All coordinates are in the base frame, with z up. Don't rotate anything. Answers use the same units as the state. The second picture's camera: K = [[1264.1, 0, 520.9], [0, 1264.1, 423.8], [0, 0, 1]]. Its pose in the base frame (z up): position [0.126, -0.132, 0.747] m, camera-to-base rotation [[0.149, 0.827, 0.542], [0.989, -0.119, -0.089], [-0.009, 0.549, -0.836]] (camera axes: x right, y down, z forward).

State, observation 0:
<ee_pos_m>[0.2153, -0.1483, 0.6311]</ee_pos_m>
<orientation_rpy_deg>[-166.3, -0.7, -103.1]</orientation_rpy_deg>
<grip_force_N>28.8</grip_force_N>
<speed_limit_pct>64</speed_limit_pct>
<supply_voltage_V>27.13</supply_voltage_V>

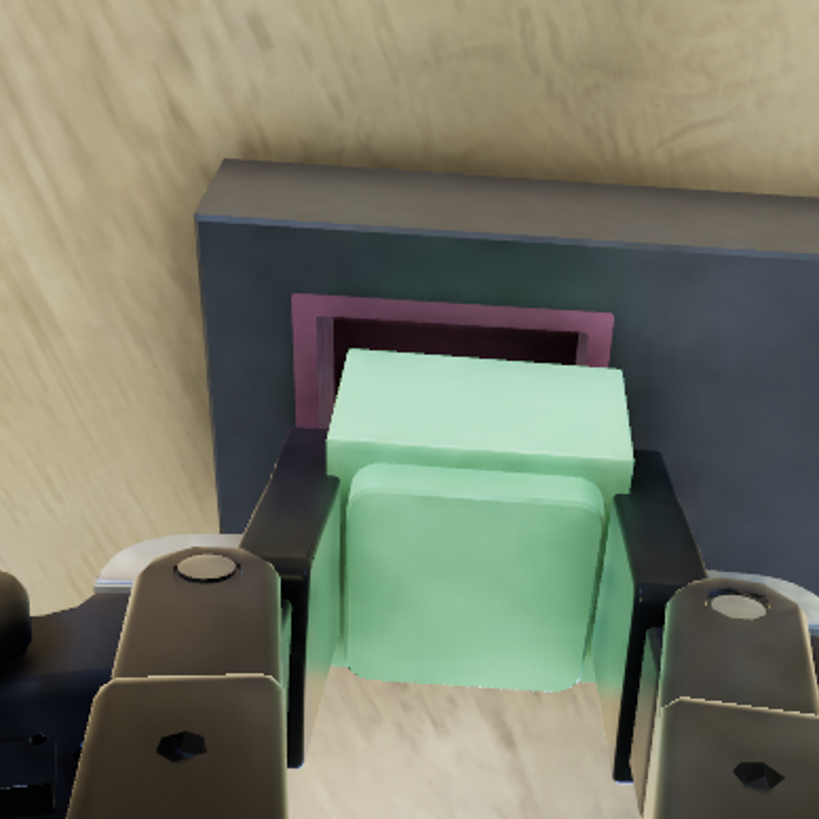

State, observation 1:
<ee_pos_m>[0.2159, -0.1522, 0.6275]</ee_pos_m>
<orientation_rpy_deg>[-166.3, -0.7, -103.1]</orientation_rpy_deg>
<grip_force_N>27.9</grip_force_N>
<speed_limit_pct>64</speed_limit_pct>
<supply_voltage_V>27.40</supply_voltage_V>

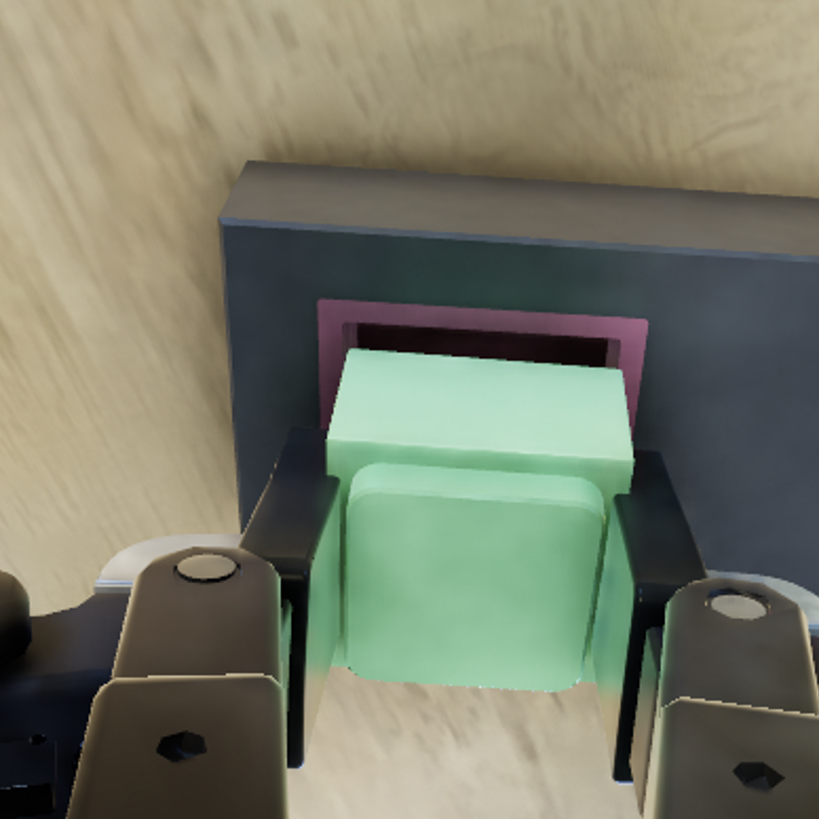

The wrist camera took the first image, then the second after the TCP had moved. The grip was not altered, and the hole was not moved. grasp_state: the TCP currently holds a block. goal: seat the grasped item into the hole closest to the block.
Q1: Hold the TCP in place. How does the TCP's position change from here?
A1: [0.0000, 0.0000, 0.0000]
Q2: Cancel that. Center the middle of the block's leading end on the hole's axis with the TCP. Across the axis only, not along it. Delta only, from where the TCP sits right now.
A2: [-0.0017, 0.0001, 0.0000]
